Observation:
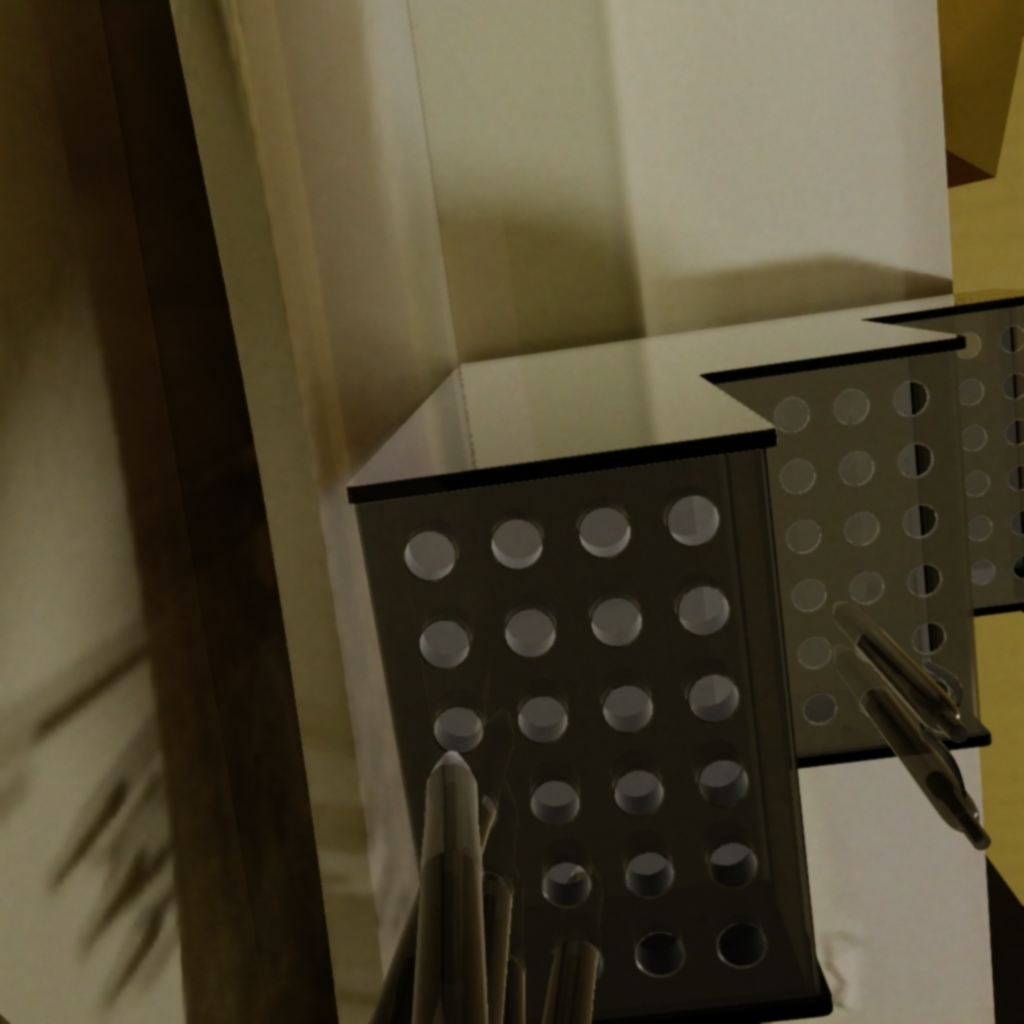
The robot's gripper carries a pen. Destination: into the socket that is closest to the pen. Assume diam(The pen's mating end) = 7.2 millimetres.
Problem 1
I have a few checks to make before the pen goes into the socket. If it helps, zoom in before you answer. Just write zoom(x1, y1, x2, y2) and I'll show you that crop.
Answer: zoom(360, 650, 540, 830)
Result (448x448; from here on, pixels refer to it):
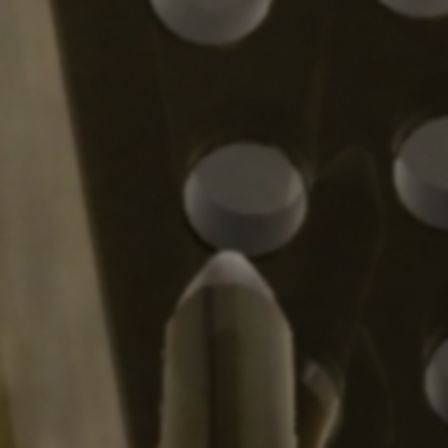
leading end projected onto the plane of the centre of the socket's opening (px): [236, 230]
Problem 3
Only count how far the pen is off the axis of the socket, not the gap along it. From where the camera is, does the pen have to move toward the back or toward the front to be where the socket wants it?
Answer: front
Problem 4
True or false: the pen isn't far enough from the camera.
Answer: False
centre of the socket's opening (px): [245, 201]
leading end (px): [228, 267]
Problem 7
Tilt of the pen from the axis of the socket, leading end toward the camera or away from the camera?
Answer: away
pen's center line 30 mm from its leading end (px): [227, 414]
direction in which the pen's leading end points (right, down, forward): [-0.05, -0.17, 0.98]
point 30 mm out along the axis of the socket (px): [211, 346]
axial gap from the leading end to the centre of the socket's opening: 8 mm
